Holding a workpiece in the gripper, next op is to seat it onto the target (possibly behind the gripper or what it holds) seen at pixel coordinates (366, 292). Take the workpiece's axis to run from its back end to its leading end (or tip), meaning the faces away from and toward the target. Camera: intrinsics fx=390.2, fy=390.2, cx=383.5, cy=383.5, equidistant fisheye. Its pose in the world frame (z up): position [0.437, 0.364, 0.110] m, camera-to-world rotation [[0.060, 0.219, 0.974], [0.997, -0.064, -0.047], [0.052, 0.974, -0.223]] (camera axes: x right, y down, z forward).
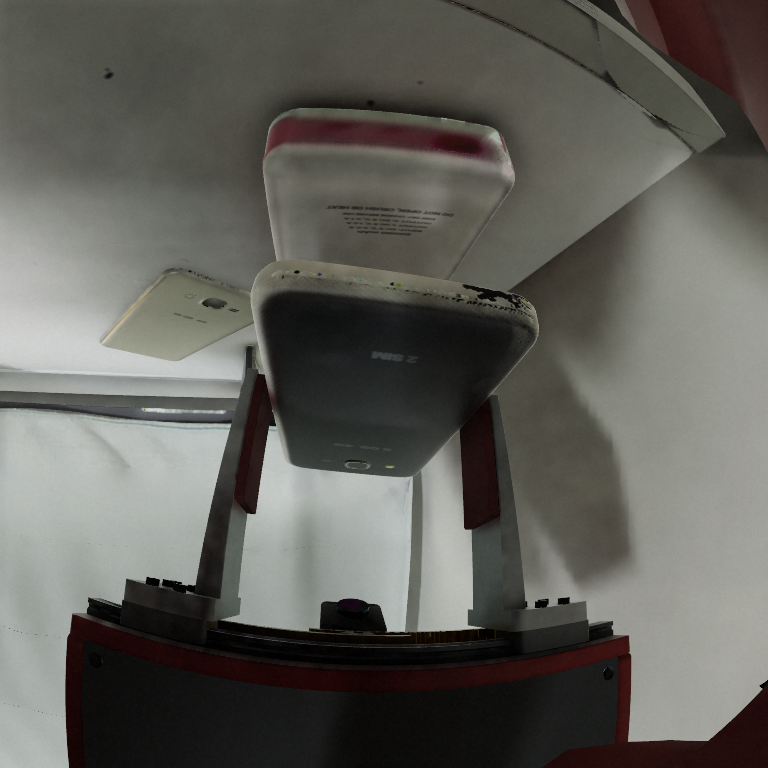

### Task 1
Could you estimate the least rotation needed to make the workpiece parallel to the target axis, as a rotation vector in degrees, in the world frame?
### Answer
[-5, 16, 0]
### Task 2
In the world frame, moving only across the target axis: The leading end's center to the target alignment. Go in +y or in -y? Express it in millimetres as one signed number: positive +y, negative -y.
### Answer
1
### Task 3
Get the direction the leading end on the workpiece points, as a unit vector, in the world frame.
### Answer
[0.27, 0.08, -0.96]
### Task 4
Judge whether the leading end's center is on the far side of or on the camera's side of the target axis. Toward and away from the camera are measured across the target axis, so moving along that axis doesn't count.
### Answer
Camera's side
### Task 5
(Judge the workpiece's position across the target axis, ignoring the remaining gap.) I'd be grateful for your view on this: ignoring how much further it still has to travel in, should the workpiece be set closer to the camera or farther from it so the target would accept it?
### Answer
farther
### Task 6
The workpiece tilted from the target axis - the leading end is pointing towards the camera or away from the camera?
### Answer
Away
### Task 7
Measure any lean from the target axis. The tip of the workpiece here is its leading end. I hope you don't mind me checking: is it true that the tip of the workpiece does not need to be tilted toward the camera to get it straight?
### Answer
No
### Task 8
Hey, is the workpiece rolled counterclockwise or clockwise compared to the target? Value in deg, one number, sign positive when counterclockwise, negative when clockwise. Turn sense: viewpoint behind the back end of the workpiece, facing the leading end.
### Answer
0
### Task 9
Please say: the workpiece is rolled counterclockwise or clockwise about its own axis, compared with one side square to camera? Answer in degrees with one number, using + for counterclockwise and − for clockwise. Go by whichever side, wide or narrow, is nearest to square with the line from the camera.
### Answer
-6
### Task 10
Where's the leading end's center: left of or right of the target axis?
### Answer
Left
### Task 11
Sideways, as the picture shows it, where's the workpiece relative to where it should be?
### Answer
Too far left
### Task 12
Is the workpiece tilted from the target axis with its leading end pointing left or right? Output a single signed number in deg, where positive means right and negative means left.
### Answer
6
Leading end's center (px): [368, 404]
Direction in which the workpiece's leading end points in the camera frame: [0.04, -0.88, 0.48]
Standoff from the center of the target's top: 49 mm
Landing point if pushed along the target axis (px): [363, 289]
